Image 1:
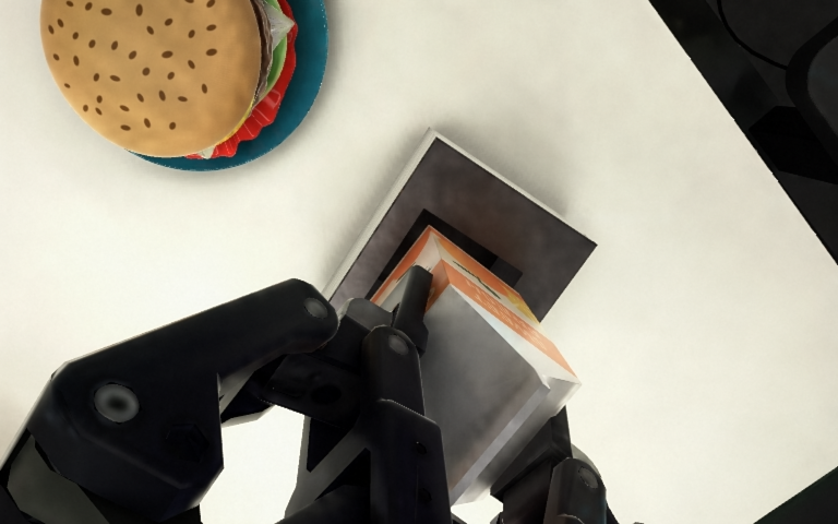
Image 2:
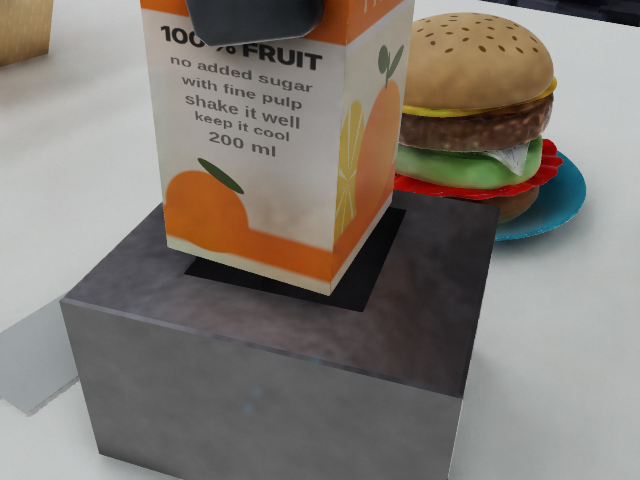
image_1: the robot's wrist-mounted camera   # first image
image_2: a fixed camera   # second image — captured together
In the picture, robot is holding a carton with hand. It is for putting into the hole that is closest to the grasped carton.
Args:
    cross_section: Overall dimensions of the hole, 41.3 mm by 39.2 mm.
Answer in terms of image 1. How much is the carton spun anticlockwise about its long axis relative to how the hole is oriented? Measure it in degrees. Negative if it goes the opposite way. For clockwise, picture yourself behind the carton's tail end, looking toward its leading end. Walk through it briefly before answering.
Across its leading end, its midline runs from (407, 343) to (475, 259)
Matched to the hole, that would run from (410, 345) to (471, 257)
So it's rolled about 5° clockwise
=> -5
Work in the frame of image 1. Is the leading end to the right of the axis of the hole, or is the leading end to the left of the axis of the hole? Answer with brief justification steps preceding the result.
Leading end at (440, 302), hole at (442, 287)
Gap along the axis ≈ 4.5 mm
Pushed straight in, it lands at (439, 298)
Its miss has a component of 4.7 px to the left
Scale that way ≈ 2.91 px/mm
Offset = 4.7 / 2.91 = 1.6 mm
=> left
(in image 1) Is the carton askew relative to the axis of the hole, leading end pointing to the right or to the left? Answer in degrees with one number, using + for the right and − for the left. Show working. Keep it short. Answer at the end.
Leading end at (440, 302)
50 mm back along its center line: (457, 354)
If it were straight, that would be at (453, 360)
The difference has a component of 5.2 px to the right
At about 3.73 px/mm, that's 5.2 / 3.73 = 1.4 mm
Its tail end leans asin(1.4 / 50) = 2° that way, so its leading end points to the left
=> -2
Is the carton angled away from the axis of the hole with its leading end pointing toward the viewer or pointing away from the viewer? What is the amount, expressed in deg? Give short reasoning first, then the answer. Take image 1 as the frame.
Leading end at (440, 302)
50 mm back along its center line: (457, 354)
If it were straight, that would be at (453, 360)
The difference has a component of 4.9 px toward the viewer
At about 3.47 px/mm, that's 4.9 / 3.47 = 1.4 mm
Its tail end leans asin(1.4 / 50) = 2° that way, so its leading end points away from the viewer
=> 2° away
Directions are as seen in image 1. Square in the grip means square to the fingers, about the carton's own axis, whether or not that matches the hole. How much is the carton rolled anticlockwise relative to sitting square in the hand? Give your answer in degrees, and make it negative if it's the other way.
-1
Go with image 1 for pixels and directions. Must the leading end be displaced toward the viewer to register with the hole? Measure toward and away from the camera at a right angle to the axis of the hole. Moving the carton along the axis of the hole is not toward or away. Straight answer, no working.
yes
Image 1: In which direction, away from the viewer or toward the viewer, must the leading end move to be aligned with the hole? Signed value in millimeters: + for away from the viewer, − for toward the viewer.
-3.4
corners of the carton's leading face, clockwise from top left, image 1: (428, 224), (519, 293), (452, 375), (361, 310)
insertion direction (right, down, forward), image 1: [-0.03, -0.26, 0.97]
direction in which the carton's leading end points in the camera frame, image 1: [-0.06, -0.22, 0.97]
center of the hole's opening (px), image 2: (303, 239)
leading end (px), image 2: (286, 223)
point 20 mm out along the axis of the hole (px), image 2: (303, 161)
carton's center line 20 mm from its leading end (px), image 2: (288, 142)
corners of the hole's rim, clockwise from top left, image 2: (258, 183), (406, 209), (363, 313), (183, 273)
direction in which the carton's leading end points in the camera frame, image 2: [-0.05, 0.82, 0.57]
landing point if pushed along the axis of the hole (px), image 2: (286, 239)
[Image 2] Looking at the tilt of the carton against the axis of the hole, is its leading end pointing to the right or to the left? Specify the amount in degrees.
2° left
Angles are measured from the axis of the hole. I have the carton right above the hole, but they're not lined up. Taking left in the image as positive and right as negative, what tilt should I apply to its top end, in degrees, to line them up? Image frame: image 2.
2°
